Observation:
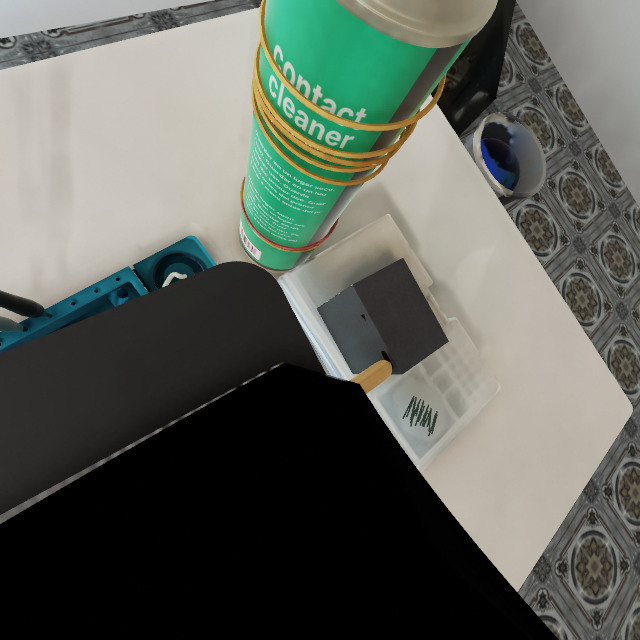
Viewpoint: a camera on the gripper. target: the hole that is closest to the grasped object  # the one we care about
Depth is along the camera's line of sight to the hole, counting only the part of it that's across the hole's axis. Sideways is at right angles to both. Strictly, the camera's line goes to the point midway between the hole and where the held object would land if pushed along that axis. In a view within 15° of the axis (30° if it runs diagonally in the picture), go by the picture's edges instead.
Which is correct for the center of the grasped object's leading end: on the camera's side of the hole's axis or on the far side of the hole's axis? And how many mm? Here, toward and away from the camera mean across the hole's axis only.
5.3 mm to the camera's side

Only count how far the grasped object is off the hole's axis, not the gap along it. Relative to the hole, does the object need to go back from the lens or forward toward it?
Back from the lens, 5.3 mm.

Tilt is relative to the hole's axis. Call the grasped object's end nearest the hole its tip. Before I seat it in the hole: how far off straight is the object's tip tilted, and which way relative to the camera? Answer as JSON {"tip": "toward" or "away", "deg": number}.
{"tip": "away", "deg": 8}

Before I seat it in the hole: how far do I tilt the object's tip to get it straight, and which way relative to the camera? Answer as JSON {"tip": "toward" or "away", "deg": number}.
{"tip": "toward", "deg": 8}

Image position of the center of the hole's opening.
(387, 359)

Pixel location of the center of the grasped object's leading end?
(389, 364)

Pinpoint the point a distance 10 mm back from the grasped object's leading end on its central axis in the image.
(377, 373)

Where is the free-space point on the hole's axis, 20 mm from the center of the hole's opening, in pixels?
(359, 378)

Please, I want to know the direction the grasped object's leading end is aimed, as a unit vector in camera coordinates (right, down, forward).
[0.78, -0.41, 0.47]

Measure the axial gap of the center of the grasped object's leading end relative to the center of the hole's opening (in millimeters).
3.1

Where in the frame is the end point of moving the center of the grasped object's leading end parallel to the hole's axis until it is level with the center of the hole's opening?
(394, 361)

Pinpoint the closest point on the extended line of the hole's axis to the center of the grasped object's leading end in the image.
(383, 362)

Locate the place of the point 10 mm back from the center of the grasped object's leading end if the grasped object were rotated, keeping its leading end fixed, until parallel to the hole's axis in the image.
(375, 374)
